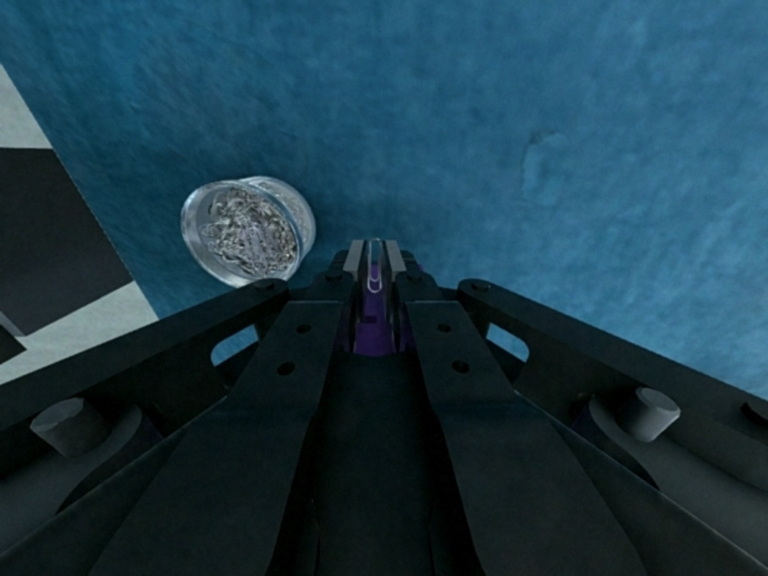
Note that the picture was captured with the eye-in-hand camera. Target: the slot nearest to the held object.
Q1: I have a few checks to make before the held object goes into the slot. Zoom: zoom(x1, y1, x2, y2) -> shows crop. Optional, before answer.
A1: zoom(310, 210, 450, 350)
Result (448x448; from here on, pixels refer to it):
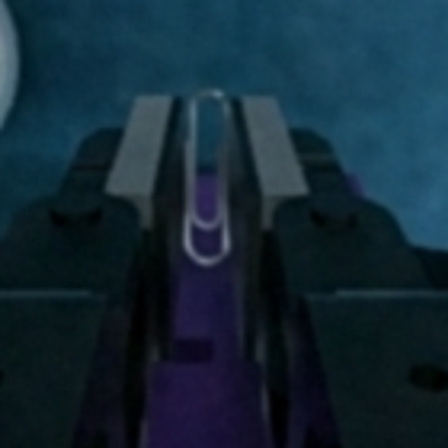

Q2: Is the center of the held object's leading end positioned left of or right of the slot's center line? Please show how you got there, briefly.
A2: Leading end at (206, 263), slot at (173, 350)
Gap along the axis ≈ 6.4 mm
Pushed straight in, it lands at (207, 295)
Its miss has a component of 35.6 px right
Scale that way ≈ 6.17 px/mm
Offset = 35.6 / 6.17 = 5.8 mm
Final answer: right

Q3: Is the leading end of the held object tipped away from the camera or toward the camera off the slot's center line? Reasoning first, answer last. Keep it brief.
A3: Leading end at (206, 263)
20 mm back along its center line: (206, 146)
If it were straight, that would be at (204, 152)
The difference has a component of 7.3 px away from the camera
At about 2.46 px/mm, that's 7.3 / 2.46 = 3.0 mm
Its back end leans asin(3.0 / 20) = 9° that way, so its leading end points toward the camera
Final answer: toward

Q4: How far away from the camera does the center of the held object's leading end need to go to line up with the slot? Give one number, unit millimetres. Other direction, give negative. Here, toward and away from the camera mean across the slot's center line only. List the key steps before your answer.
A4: Leading end at (206, 263), slot at (173, 350)
Gap along the axis ≈ 6.4 mm
Pushed straight in, it lands at (207, 295)
Its miss has a component of 53.5 px away from the camera
Scale that way ≈ 3.59 px/mm
Offset = 53.5 / 3.59 = 14.9 mm
Final answer: -14.9

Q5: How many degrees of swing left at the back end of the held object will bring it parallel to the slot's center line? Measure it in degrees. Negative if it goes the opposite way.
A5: 2

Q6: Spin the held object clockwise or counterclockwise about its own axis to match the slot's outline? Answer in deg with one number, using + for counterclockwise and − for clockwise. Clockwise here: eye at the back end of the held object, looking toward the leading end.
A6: 14

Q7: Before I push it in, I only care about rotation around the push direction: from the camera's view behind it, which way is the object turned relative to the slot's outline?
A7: Clockwise

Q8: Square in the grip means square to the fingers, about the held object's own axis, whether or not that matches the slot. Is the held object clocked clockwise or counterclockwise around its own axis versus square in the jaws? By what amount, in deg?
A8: clockwise, 15°

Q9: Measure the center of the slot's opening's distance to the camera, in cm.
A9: 11.4 cm

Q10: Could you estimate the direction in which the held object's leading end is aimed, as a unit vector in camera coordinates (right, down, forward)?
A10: [-0.02, 0.93, 0.36]

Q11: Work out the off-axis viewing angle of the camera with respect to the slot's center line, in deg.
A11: 52°

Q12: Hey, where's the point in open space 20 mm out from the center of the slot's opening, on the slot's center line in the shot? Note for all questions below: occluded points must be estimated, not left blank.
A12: (167, 236)
